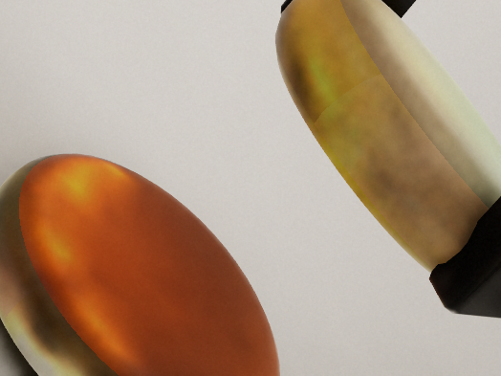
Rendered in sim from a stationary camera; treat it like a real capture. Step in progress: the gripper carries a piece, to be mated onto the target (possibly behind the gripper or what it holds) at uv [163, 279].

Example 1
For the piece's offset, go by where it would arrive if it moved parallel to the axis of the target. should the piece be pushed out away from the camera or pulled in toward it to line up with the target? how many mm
pulled in toward the camera, 14.0 mm
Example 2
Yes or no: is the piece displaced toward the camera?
No
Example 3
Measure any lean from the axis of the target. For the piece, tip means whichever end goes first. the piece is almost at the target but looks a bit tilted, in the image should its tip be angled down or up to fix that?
its tip should be angled down.
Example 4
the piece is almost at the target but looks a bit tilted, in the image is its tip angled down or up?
its tip is angled up.
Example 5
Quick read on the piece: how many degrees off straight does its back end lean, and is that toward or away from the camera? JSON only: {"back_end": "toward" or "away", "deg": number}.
{"back_end": "away", "deg": 10}
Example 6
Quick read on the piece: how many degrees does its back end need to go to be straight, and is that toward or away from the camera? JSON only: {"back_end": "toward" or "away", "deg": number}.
{"back_end": "toward", "deg": 10}
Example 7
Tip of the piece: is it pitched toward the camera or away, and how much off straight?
Toward, 10°
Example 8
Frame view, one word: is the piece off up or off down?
down
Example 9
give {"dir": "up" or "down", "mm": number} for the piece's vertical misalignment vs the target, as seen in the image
{"dir": "down", "mm": 9.6}
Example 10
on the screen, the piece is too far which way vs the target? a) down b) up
a
